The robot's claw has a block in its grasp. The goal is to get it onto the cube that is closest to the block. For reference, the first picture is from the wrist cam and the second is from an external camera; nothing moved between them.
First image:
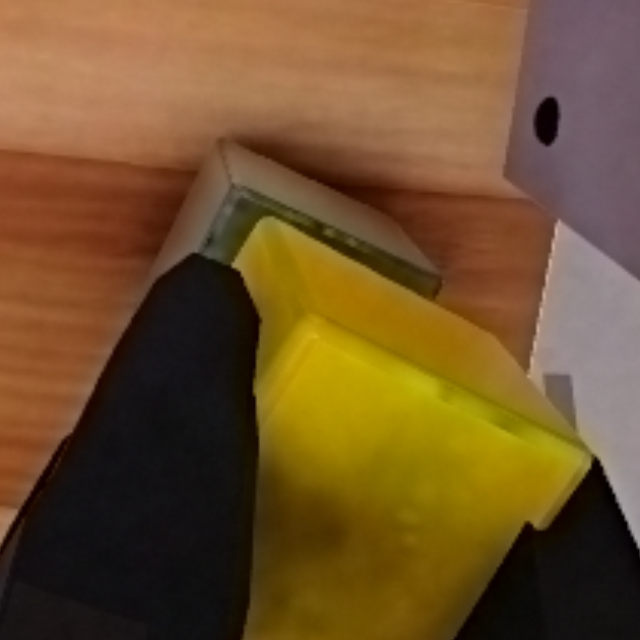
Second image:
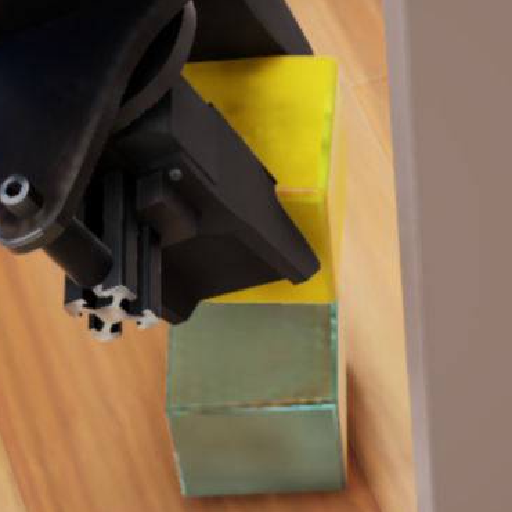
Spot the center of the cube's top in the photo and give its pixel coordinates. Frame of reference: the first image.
[291, 336]
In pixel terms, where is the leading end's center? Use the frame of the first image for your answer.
[310, 391]
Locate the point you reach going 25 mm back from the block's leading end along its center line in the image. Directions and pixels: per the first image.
[358, 515]
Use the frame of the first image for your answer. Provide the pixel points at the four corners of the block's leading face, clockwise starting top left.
[262, 208], [498, 334], [353, 548], [118, 443]
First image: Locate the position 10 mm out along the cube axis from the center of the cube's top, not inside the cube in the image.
[303, 368]
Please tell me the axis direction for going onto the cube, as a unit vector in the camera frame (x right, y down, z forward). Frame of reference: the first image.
[-0.13, -0.15, 0.98]
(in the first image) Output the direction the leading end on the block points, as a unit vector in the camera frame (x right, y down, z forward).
[-0.13, -0.15, 0.98]
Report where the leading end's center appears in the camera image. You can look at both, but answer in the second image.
[254, 234]
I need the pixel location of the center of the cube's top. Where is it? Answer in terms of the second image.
[251, 334]
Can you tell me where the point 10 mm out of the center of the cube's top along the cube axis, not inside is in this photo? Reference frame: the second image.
[246, 300]
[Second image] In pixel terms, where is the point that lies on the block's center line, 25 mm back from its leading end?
[240, 138]
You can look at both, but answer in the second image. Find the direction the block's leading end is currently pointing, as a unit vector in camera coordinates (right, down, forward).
[0.08, 0.60, 0.79]
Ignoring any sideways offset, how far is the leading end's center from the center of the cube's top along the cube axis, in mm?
24 mm
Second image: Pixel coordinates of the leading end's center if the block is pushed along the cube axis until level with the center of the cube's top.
[266, 319]
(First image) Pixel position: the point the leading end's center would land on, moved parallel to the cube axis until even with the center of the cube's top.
[279, 309]
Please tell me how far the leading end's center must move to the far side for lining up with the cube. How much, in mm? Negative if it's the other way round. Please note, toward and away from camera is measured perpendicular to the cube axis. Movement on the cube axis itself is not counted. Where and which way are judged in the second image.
-3
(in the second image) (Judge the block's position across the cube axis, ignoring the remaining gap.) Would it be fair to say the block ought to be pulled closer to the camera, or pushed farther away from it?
pulled
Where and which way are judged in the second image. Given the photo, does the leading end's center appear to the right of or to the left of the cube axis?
Right
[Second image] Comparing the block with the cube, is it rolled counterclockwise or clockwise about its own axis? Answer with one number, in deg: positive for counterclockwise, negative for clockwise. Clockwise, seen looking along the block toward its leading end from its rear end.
-4
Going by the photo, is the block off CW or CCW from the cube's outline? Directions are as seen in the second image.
It's off 4° CW.
